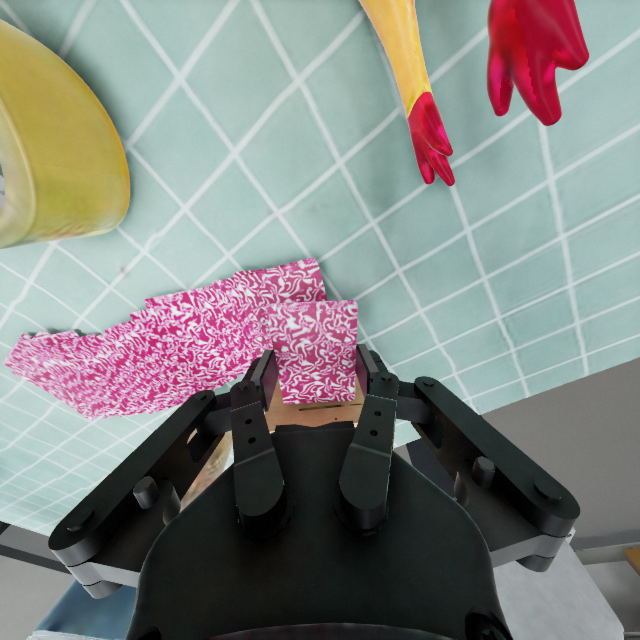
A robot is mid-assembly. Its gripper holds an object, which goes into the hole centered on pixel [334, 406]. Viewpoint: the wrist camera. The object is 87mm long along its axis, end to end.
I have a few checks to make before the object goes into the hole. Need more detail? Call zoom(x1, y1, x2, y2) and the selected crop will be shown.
zoom(250, 260, 420, 430)
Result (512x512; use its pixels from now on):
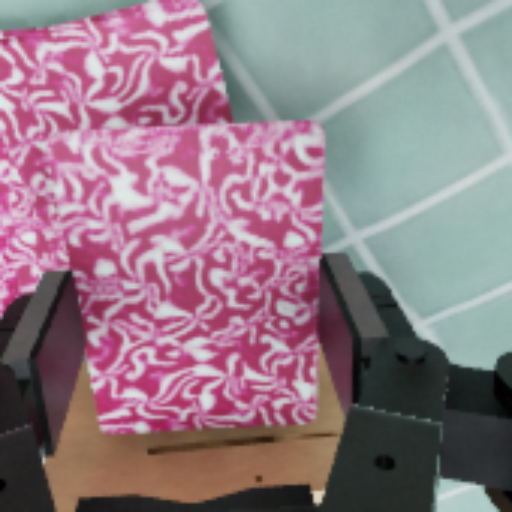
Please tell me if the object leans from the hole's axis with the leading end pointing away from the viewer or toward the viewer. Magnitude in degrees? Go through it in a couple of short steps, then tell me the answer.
If it were straight, the object would be seen about 41° from end-on
It's seen about 41° from end-on
Its back end leans 41 - 41 = 0°
So: 0°
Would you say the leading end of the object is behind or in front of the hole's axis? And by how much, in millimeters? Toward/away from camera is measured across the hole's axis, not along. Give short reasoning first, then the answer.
Leading end at (208, 428), hole at (254, 440)
Gap along the axis ≈ 3.0 mm
Pushed straight in, it lands at (210, 436)
Its miss has a component of 11.4 px away from the viewer
Scale that way ≈ 3.15 px/mm
Offset = 11.4 / 3.15 = 3.6 mm
So: Behind, 3.6 mm
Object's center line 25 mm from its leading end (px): (202, 357)
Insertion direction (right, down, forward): [0.13, 0.87, 0.48]
